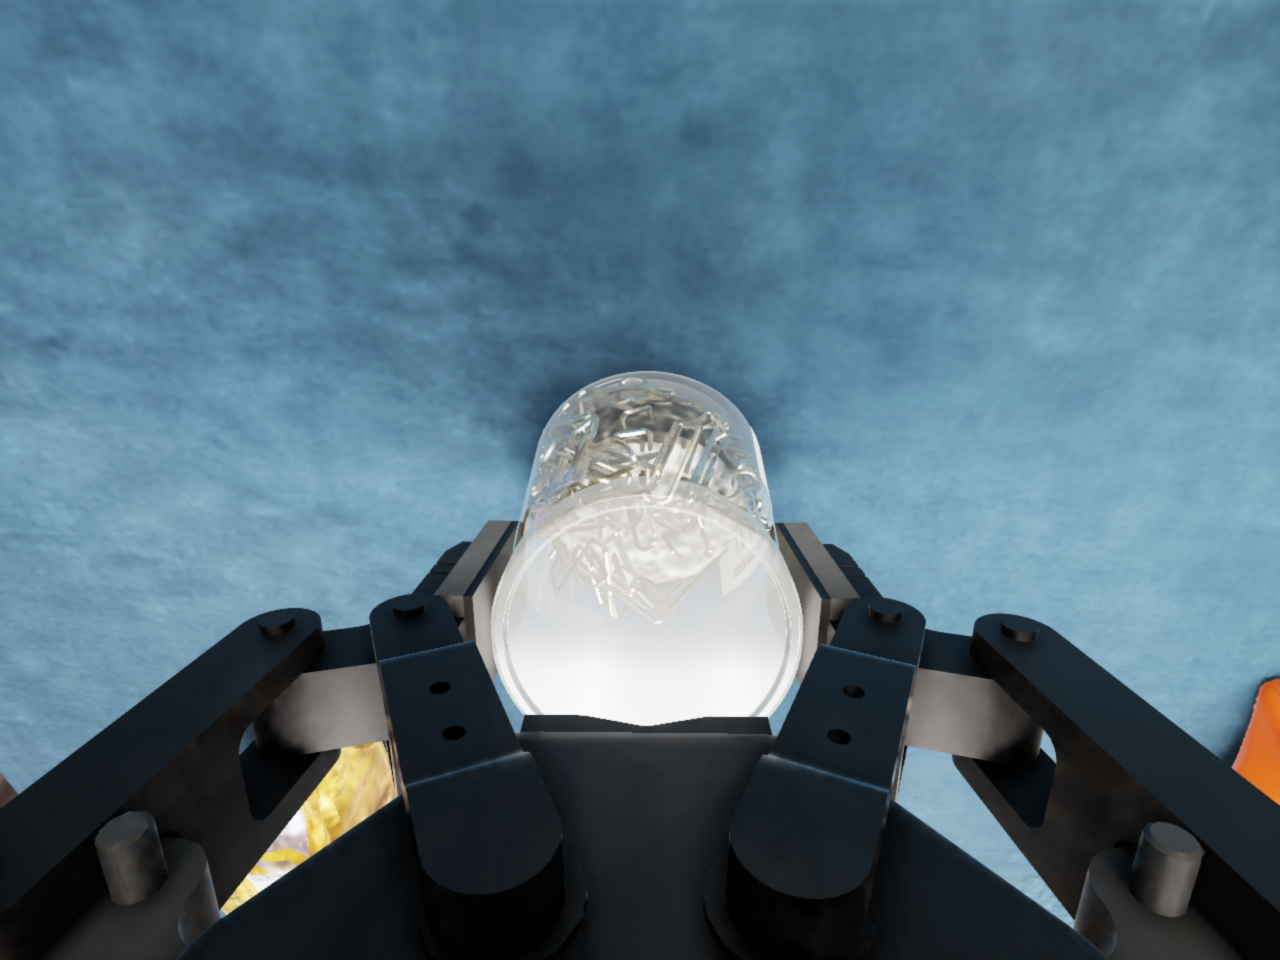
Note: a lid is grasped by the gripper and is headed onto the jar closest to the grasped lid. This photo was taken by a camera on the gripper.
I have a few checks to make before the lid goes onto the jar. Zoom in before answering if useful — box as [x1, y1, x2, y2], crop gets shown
[390, 300, 920, 830]
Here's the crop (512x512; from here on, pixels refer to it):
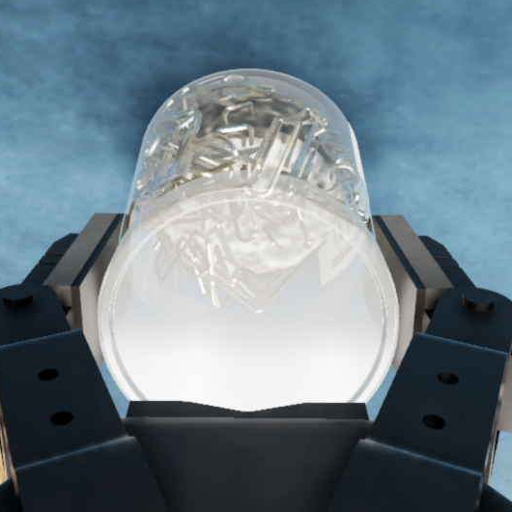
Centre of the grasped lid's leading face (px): (248, 306)
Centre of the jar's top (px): (247, 254)
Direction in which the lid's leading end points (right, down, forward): [0.02, -0.31, 0.95]
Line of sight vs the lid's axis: 28°
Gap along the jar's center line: 12.0 mm
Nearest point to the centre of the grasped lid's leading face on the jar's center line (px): (246, 295)
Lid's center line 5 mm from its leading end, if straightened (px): (247, 325)
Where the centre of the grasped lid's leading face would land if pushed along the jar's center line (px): (248, 265)
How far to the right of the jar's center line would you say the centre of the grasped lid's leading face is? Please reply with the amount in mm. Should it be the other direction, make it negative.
0.3
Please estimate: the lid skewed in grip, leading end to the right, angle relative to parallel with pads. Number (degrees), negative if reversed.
0
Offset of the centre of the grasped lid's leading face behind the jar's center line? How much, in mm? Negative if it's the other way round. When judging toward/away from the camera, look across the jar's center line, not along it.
3.1
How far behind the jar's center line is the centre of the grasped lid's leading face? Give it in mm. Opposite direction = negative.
3.1
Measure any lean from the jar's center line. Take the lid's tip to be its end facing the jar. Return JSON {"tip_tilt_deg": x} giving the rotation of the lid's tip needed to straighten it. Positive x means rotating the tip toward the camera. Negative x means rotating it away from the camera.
{"tip_tilt_deg": 18}
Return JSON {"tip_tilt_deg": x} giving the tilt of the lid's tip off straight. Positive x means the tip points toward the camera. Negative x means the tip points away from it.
{"tip_tilt_deg": -18}
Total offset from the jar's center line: 3.1 mm
